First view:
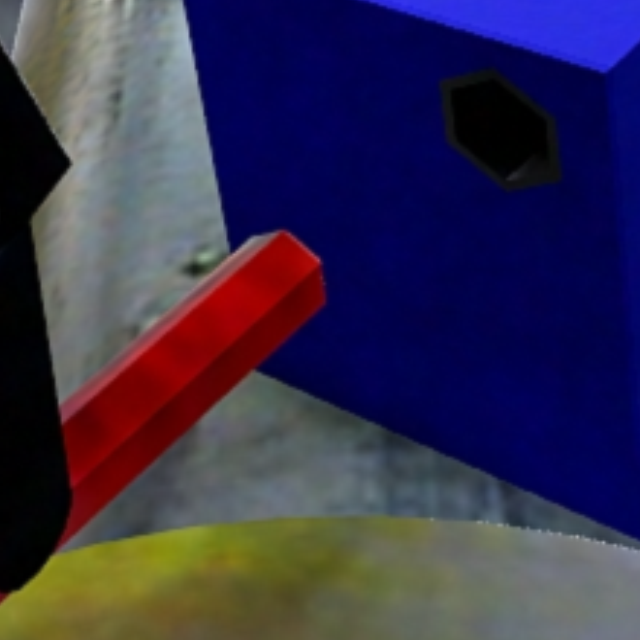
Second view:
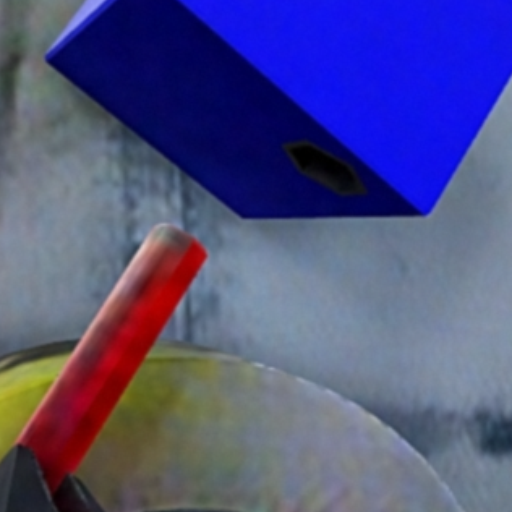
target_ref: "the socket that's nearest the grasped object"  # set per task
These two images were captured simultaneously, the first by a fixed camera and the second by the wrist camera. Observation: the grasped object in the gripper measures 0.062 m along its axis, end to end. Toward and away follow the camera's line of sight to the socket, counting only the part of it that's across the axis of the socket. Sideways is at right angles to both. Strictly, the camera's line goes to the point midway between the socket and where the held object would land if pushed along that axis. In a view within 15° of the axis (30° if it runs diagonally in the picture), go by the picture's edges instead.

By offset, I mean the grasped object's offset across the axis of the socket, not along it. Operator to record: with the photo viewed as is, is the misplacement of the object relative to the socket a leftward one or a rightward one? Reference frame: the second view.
Leftward
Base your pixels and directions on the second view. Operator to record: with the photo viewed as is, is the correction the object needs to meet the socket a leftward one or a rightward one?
Rightward
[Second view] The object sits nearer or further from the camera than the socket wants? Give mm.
Further, 2 mm.
